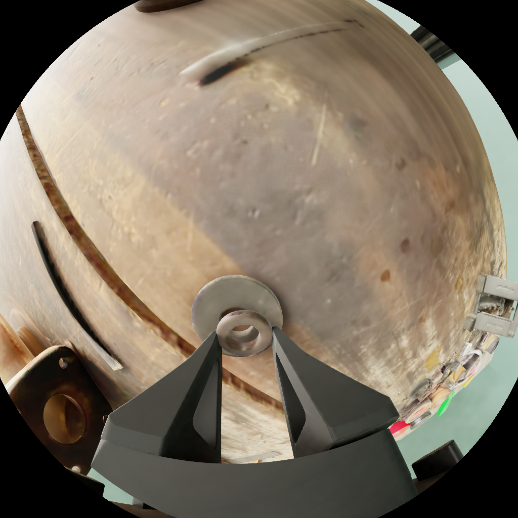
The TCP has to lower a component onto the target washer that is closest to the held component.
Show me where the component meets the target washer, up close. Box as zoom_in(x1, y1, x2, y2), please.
zoom_in(170, 200, 370, 400)
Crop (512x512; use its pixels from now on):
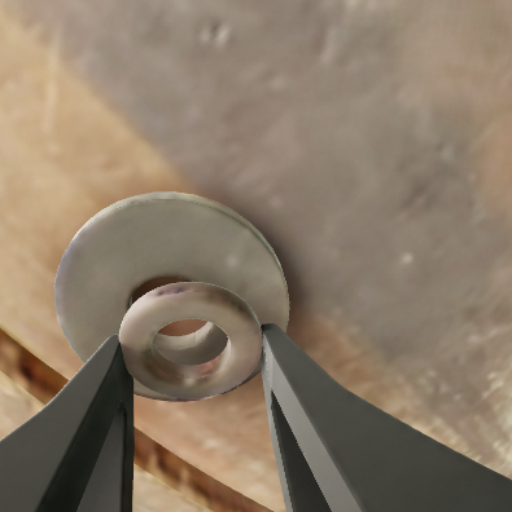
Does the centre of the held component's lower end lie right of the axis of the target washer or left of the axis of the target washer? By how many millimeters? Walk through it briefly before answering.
Leading end at (190, 337), target washer at (170, 314)
Gap along the axis ≈ 7.6 mm
Pushed straight on, it lands at (191, 318)
Its miss has a component of 21.1 px right
Scale that way ≈ 4.45 px/mm
Offset = 21.1 / 4.45 = 4.7 mm
So: 4.7 mm right
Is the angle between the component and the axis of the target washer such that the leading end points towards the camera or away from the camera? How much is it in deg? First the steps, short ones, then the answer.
If it were straight, the component would be seen about 36° from end-on
It's seen about 43° from end-on
Its tail end leans 43 - 36 = 7° away from the camera, so its leading end points towards the camera
So: 7° towards
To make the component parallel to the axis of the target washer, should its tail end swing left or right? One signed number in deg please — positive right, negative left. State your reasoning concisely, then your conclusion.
Leading end at (190, 337)
10 mm back along its center line: (192, 370)
If it were straight, that would be at (188, 367)
The difference has a component of 3.8 px right
At about 5.11 px/mm, that's 3.8 / 5.11 = 0.7 mm
Its tail end leans asin(0.7 / 10) = 4° that way, so its leading end points left
So: -4
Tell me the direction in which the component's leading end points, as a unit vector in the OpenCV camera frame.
[-0.09, -0.36, 0.93]
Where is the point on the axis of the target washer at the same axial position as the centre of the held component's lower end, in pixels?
(168, 334)
